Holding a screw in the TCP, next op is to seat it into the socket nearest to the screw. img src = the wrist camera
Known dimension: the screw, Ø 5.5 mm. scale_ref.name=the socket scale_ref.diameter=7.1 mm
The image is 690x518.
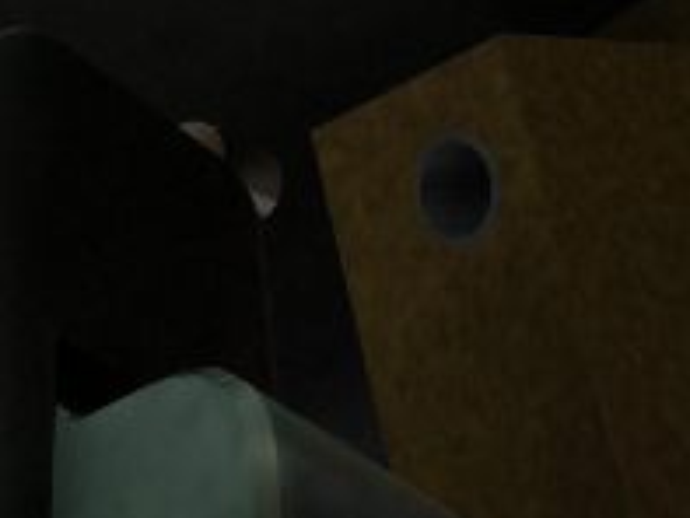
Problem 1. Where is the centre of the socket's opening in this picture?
(455, 189)

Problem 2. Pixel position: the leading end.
(250, 187)

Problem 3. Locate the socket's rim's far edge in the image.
(420, 189)

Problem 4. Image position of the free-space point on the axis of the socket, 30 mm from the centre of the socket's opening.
(140, 193)

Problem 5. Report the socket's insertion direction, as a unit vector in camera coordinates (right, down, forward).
[0.74, 0.10, 0.67]

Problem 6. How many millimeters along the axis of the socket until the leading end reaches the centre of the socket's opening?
20.8 mm

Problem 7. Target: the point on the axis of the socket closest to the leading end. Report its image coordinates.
(247, 191)

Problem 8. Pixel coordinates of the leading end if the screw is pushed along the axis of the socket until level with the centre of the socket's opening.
(458, 185)

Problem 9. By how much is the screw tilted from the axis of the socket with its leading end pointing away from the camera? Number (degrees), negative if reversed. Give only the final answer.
14

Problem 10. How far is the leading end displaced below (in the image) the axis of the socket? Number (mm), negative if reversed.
-0.3

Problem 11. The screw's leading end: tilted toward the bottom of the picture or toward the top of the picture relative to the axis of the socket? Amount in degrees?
down, 13 degrees

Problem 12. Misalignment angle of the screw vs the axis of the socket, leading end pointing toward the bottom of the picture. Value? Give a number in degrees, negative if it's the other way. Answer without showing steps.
13
